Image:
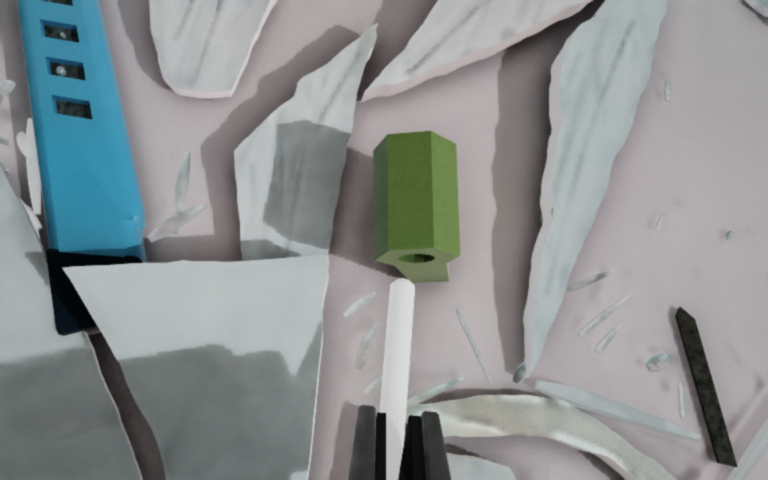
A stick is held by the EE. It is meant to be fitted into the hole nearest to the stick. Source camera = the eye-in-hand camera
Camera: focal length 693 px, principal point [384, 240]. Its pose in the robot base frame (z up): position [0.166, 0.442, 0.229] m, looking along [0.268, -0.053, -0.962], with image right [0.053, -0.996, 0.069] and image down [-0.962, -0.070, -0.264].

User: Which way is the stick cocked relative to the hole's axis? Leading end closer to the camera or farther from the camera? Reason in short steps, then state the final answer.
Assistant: If it were straight, the stick would be seen about 78° from end-on
It's seen about 70° from end-on
Its rear end leans 78 - 70 = 8° closer to the camera, so its leading end points farther from the camera
So: farther
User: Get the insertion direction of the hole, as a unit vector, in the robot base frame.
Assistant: [1.00, 0.06, 0.00]
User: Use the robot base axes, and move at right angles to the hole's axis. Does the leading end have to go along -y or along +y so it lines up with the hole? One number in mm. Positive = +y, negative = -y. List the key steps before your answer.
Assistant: Move right ≈ 3.9 mm, along [0.06, -0.99, 0.11]
Move farther from the camera ≈ 2.9 mm, along [0.01, -0.11, -0.99]
y: 3.9 × -0.99 + 2.9 × -0.11 = -4.2 mm
So: -4.2
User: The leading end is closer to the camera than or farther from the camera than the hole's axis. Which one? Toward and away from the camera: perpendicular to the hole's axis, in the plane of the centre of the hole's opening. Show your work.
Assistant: Leading end at [403, 280], hole at [416, 258]
Gap along the axis ≈ 7.1 mm
Pushed straight in, it lands at [402, 256]
Its miss has a component of 2.4 px closer to the camera
Scale that way ≈ 0.83 px/mm
Offset = 2.4 / 0.83 = 2.9 mm
So: closer
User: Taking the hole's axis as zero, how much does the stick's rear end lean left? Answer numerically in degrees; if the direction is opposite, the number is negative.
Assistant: 5
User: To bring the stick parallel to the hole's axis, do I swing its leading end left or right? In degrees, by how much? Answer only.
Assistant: left, 5°
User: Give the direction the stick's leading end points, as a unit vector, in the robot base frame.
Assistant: [0.99, -0.04, -0.13]
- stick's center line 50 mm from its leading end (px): [388, 464]
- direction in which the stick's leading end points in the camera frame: [0.08, -0.91, 0.40]
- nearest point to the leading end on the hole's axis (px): [417, 282]
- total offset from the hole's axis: 4.9 mm
